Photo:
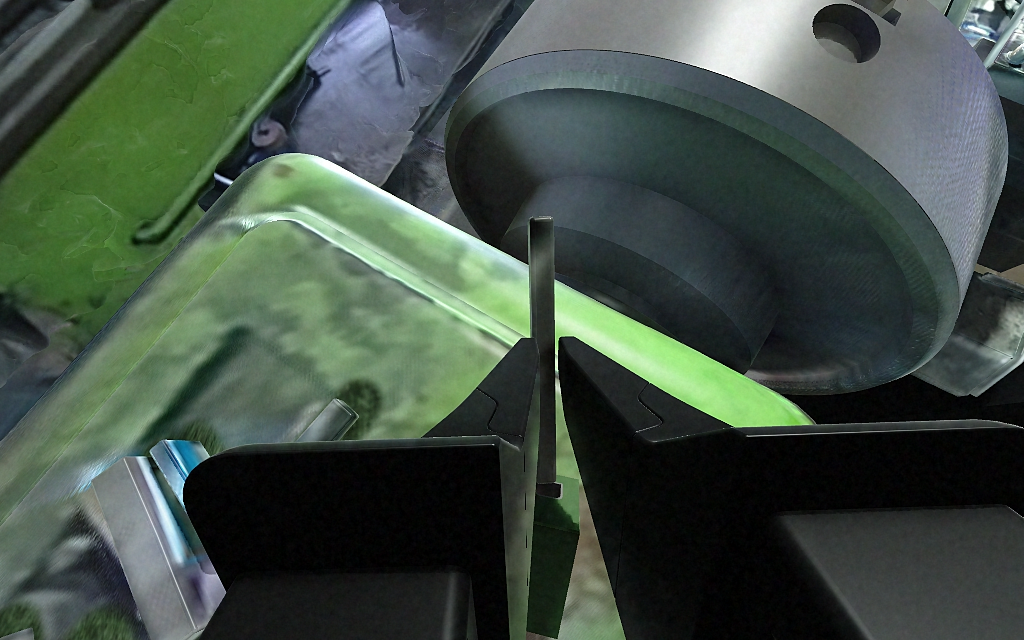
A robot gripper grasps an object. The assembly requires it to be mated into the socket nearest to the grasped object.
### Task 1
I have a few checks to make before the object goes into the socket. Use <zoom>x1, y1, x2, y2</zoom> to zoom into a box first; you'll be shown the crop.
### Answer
<zoom>450, 370, 610, 530</zoom>
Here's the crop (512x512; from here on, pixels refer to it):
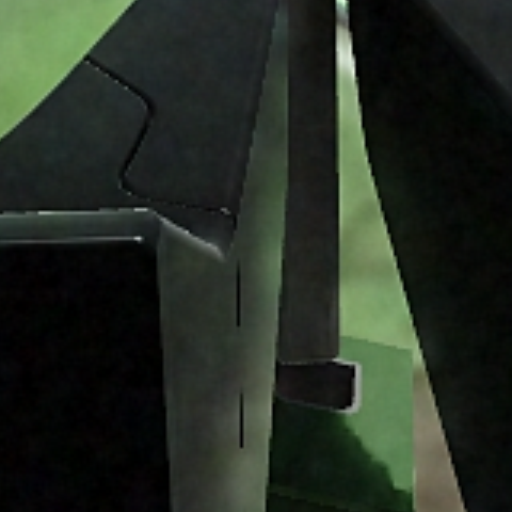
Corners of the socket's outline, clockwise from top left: x=281, y=350, x=355, y=366, x=353, y=412, x=274, y=395
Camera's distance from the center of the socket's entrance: 12.6 cm

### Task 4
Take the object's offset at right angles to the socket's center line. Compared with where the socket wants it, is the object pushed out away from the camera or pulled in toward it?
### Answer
Pushed out

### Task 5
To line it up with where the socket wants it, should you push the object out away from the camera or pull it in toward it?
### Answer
Pull in

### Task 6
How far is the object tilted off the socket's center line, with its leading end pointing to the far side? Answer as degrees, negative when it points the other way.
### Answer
2

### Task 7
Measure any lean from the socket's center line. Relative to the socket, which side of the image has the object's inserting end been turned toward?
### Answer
Right
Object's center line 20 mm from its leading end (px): x=301, y=145

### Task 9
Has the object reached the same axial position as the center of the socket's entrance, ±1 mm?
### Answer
Yes

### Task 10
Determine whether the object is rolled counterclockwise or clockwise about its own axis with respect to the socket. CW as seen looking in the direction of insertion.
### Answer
Counterclockwise

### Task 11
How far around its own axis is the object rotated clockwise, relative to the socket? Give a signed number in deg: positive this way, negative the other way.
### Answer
-12
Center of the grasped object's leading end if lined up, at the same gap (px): x=317, y=374
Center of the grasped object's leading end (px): x=304, y=348
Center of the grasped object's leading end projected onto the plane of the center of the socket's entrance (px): x=303, y=354

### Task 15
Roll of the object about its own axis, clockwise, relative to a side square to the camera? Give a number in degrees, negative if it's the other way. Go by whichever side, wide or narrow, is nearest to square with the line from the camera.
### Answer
-7
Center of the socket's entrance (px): x=316, y=380

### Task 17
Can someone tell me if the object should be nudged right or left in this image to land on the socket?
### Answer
It should be nudged right.
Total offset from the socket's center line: 3.7 mm
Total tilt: 10°
